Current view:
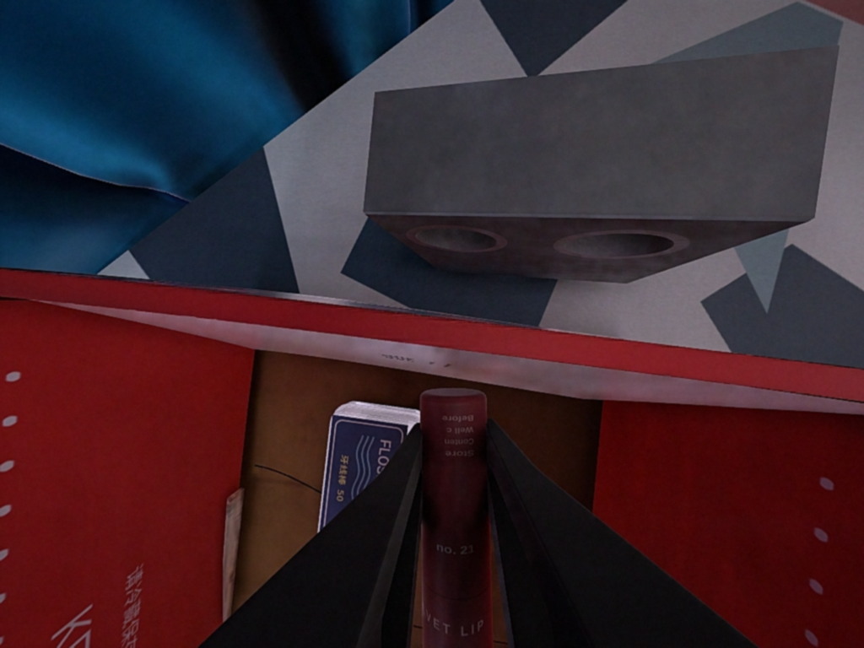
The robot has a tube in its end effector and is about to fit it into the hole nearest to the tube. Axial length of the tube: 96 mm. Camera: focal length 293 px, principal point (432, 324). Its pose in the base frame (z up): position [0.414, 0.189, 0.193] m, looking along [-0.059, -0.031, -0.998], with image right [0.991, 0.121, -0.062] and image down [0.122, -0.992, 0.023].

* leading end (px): (452, 391)
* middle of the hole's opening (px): (455, 240)
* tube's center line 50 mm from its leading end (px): (455, 545)
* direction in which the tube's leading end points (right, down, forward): [-0.01, -1.00, 0.07]
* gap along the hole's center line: 51 mm
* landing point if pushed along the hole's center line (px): (469, 241)
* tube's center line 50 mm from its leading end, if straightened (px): (437, 533)
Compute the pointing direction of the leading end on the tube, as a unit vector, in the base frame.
[-0.14, 0.99, -0.09]
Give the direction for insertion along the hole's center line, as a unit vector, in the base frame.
[-0.01, 1.00, 0.00]
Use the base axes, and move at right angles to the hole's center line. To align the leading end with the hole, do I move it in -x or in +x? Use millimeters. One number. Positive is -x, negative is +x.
4
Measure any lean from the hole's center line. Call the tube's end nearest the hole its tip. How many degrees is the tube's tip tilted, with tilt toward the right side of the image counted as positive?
-7°
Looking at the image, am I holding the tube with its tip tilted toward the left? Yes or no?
Yes
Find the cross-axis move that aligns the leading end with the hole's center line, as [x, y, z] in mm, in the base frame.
[-4.5, -0.1, 0.0]
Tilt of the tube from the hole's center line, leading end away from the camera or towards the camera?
away
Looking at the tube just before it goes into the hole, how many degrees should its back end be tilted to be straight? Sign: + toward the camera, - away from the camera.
-5°
